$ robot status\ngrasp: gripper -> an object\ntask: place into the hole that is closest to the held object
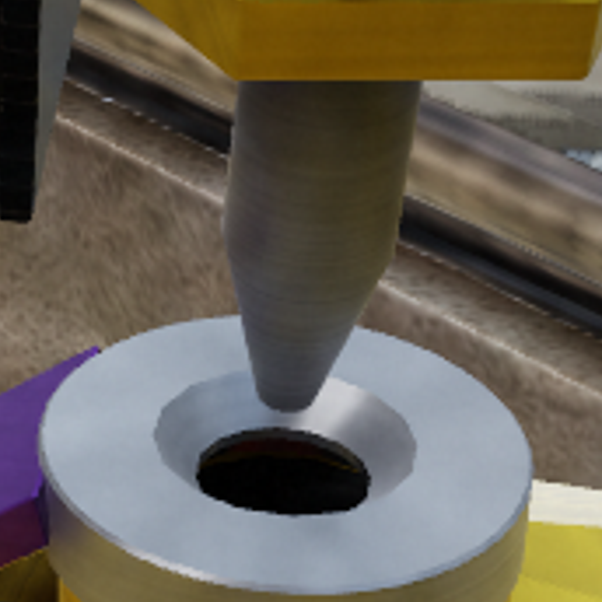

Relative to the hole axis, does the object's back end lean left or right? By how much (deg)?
3 degrees right

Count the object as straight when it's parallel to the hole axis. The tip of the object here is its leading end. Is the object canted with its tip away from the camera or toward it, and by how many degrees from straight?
Tip away from the camera, 10°

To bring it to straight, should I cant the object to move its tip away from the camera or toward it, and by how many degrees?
Tip toward the camera, 10°

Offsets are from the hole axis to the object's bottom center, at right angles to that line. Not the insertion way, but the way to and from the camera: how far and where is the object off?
1.6 mm too close to the camera

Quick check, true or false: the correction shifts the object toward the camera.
False

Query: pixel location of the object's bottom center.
(285, 391)

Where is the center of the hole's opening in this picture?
(285, 439)

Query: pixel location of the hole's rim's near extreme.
(280, 509)

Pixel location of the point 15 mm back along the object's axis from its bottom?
(314, 191)

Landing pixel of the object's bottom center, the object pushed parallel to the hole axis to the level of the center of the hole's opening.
(281, 454)

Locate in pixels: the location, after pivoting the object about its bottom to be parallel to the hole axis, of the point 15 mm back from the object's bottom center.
(301, 166)

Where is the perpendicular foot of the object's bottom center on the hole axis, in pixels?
(289, 377)

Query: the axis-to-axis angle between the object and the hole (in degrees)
10
